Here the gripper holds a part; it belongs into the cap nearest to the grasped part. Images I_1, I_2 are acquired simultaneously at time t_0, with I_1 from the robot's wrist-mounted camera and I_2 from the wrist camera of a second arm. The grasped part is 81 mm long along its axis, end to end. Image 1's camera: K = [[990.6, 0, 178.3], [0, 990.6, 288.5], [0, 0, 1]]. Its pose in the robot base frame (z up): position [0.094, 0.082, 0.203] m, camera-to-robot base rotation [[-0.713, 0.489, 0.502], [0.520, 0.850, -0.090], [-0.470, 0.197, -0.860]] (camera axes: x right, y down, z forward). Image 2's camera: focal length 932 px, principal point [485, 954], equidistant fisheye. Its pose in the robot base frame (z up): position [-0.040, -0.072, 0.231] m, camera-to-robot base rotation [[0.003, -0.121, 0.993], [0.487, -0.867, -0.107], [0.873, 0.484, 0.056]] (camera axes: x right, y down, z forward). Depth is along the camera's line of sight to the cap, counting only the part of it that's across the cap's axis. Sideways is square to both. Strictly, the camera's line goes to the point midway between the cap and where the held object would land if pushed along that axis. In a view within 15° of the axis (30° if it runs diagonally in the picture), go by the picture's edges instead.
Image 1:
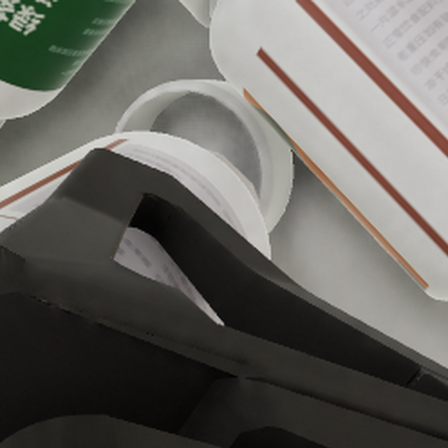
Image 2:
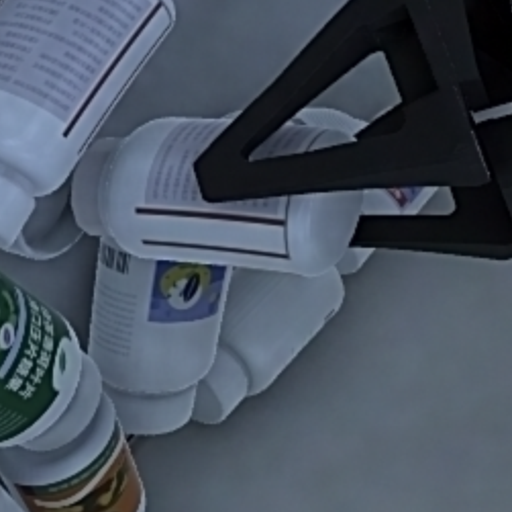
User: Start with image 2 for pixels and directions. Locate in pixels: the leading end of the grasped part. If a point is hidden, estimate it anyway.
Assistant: [102, 186]
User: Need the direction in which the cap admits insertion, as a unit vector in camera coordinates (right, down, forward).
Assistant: [-0.87, -0.48, -0.06]
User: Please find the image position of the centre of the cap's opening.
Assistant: [61, 203]
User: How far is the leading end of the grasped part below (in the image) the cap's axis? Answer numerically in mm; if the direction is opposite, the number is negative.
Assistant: -8.8
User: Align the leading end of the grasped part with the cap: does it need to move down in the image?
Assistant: Yes
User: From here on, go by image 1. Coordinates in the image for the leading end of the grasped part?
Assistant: [185, 224]
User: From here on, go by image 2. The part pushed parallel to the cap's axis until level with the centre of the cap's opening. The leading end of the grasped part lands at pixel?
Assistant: [81, 181]
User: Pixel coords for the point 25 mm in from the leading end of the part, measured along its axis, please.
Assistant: [169, 188]
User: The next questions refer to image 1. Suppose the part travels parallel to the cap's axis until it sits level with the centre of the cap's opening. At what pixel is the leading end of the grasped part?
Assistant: [205, 218]
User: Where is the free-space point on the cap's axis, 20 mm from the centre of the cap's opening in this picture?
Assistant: [136, 185]
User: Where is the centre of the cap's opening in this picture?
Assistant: [183, 175]
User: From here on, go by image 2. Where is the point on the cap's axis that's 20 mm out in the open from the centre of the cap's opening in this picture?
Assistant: [107, 215]
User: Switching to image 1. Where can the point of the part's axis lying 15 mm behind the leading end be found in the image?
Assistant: [160, 246]
